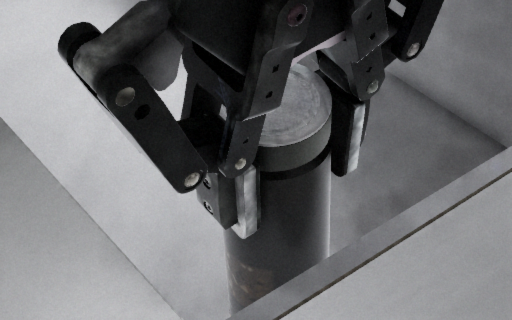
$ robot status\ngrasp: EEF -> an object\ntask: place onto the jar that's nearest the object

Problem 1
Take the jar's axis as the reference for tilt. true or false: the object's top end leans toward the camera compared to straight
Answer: true

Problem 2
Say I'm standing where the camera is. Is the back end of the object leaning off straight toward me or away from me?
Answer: Toward

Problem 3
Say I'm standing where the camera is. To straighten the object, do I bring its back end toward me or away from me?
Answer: Away
